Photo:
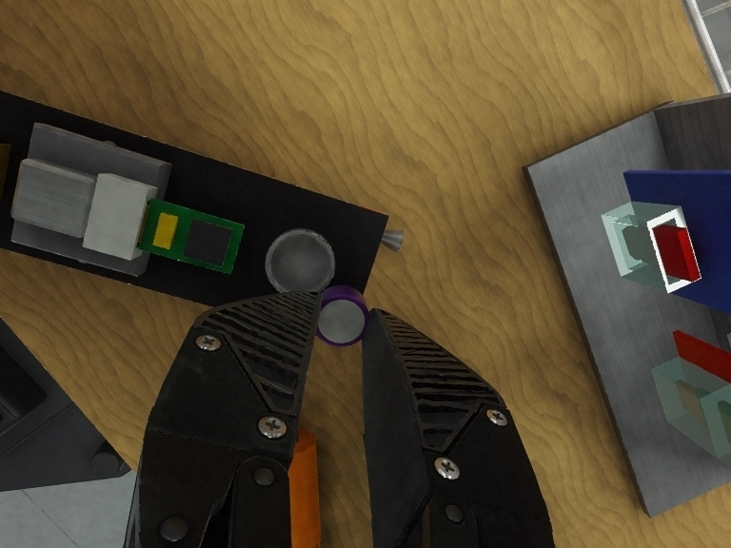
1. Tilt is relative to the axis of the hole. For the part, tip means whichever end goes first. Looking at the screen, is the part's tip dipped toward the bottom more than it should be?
No
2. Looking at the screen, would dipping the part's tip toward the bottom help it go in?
Yes
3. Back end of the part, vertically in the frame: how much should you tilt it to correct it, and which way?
5°, up
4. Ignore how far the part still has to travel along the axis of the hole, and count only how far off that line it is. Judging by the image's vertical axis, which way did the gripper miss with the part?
Down
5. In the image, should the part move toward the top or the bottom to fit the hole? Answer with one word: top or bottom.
top
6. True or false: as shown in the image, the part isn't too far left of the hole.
True
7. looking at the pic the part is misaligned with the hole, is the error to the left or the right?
to the right
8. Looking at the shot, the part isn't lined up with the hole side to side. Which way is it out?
Right
